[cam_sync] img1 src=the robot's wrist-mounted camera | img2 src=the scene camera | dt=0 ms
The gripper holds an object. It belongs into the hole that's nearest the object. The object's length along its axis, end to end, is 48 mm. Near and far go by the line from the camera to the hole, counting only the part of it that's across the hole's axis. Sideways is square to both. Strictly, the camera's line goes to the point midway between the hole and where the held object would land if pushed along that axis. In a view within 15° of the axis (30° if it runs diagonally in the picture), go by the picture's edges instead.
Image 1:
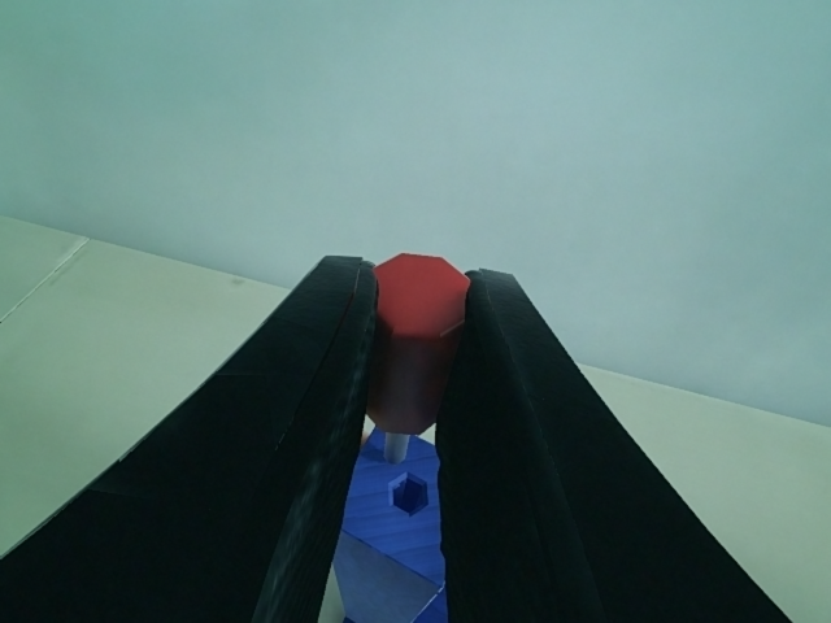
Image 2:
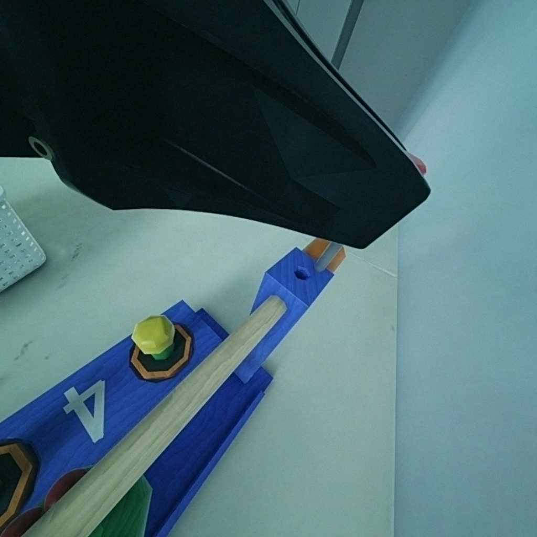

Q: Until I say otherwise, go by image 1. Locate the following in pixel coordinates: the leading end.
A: (393,459)

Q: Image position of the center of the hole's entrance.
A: (408,493)

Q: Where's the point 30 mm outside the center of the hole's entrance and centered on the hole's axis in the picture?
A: (426,423)

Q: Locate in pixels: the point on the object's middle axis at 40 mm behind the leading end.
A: (413,332)

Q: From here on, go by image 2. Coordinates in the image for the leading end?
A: (316,271)

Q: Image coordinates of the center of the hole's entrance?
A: (301,273)

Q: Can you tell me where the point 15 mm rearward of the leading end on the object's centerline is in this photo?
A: (334,247)

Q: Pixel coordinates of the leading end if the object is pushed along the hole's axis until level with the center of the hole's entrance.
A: (315,272)

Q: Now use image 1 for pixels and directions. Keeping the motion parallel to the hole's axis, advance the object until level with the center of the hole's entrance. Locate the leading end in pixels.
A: (393,461)

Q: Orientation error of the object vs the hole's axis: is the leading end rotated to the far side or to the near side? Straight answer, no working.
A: Near side

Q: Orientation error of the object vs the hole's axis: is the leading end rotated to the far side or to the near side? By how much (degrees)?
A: Near side, 2°

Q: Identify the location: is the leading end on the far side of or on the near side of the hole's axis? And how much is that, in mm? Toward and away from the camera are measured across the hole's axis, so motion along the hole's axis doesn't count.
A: Far side, 5.3 mm

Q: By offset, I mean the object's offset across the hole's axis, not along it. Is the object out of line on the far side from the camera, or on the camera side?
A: On the far side from the camera, 5.3 mm.

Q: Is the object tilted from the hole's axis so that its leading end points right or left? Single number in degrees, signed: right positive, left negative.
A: 0
